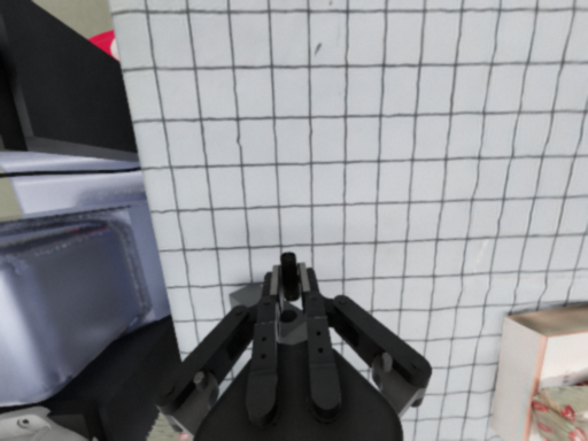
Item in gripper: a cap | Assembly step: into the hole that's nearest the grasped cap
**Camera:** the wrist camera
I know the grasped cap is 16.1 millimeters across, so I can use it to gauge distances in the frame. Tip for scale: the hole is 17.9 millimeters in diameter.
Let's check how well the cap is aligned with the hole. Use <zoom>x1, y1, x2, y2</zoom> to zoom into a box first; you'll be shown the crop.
<zoom>220, 240, 350, 370</zoom>
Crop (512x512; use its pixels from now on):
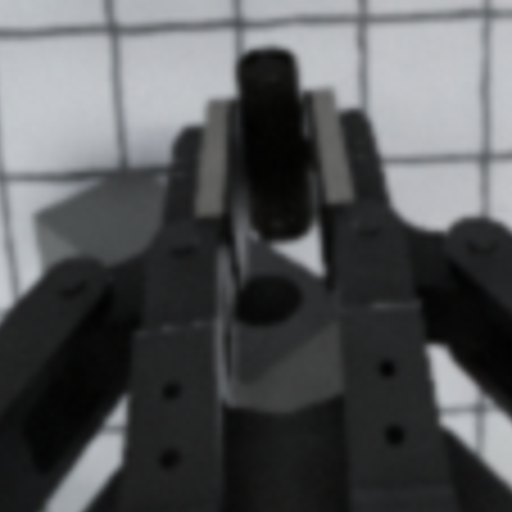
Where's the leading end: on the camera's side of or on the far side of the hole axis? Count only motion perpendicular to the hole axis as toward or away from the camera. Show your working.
Leading end at (283, 219), hole at (264, 299)
Gap along the axis ≈ 16.0 mm
Pushed straight in, it lands at (288, 279)
Its miss has a component of 17.4 px away from the camera
Scale that way ≈ 2.73 px/mm
Offset = 17.4 / 2.73 = 6.4 mm
=> Far side
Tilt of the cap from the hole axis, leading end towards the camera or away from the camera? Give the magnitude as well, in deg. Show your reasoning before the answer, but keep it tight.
If it were straight, the cap would be seen about 58° from end-on
It's seen about 48° from end-on
Its tail end leans 58 - 48 = 10° towards the camera, so its leading end points away from the camera
=> 10 degrees away
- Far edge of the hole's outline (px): (262, 275)
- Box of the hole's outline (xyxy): [226, 274, 302, 326]
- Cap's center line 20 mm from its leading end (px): (275, 150)
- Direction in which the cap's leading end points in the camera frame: [0.08, 0.92, 0.38]
